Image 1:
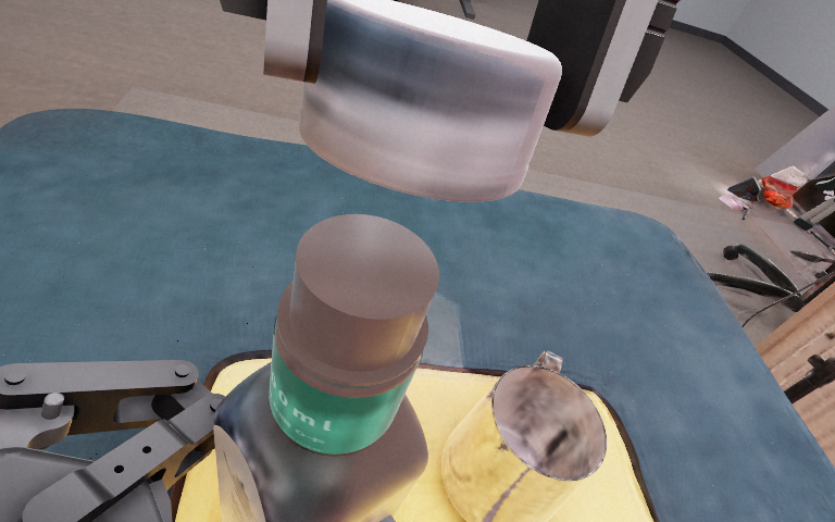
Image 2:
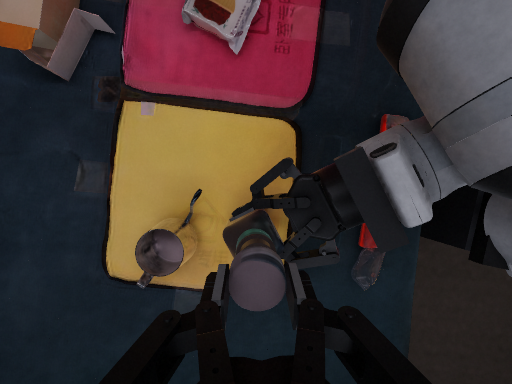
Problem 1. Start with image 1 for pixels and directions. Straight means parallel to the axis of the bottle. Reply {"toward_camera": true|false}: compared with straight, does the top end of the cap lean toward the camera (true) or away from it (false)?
{"toward_camera": false}
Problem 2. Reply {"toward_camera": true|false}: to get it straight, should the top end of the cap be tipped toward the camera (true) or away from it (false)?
{"toward_camera": true}
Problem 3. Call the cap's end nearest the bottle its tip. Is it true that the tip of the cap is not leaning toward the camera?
No
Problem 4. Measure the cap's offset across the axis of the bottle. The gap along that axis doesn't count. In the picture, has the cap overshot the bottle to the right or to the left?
It has overshot to the right.
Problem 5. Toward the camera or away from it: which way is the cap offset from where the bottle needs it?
Toward
